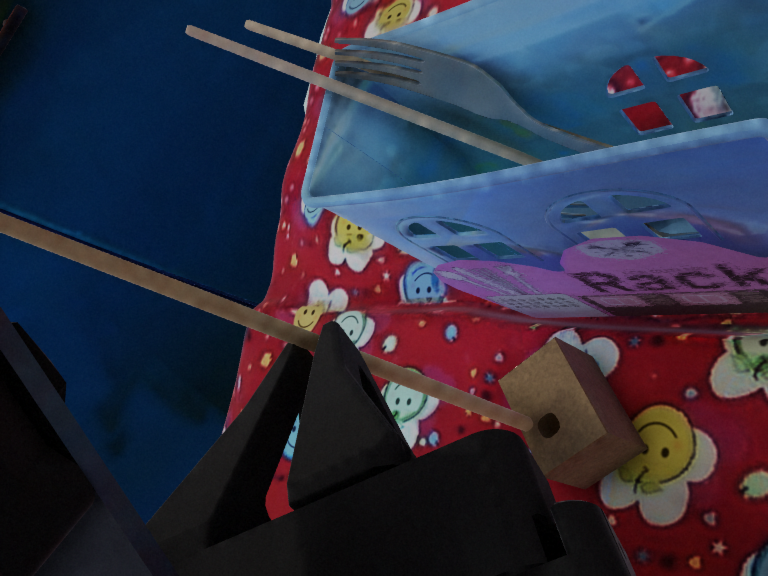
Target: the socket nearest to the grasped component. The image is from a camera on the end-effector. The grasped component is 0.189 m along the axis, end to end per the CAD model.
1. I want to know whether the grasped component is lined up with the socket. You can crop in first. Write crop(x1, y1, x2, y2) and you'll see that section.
crop(460, 350, 580, 470)
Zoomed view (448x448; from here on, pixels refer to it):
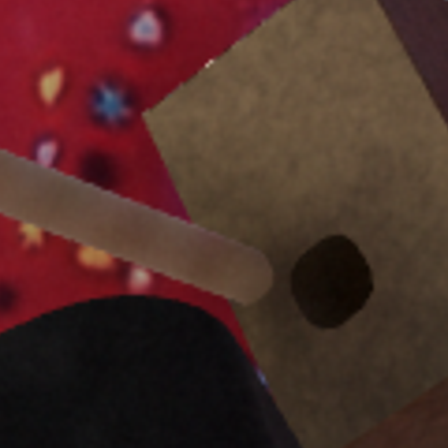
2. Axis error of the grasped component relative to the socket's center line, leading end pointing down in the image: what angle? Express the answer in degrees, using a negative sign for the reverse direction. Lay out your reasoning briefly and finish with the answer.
Leading end at (253, 278)
30 mm back along its center line: (62, 204)
If it were straight, that would be at (59, 207)
The difference has a component of 3.5 px up in the image
At about 11.61 px/mm, that's 3.5 / 11.61 = 0.3 mm
Its rear end leans asin(0.3 / 30) = 1° that way, so its leading end points down in the image
So: 1
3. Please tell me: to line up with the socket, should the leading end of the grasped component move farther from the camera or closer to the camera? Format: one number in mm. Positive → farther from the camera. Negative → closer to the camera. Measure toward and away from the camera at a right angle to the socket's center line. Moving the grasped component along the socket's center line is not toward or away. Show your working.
Leading end at (253, 278), socket at (331, 282)
Gap along the axis ≈ 2.1 mm
Pushed straight in, it lands at (266, 282)
Its miss has a component of 61.2 px farther from the camera
Scale that way ≈ 9.12 px/mm
Offset = 61.2 / 9.12 = 6.7 mm
So: -6.7
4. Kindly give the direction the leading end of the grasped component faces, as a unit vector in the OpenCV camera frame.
[0.68, 0.34, 0.65]
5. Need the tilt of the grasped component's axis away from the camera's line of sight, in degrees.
35
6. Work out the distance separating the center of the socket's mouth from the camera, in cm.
25.9 cm
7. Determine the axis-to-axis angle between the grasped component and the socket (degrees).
1
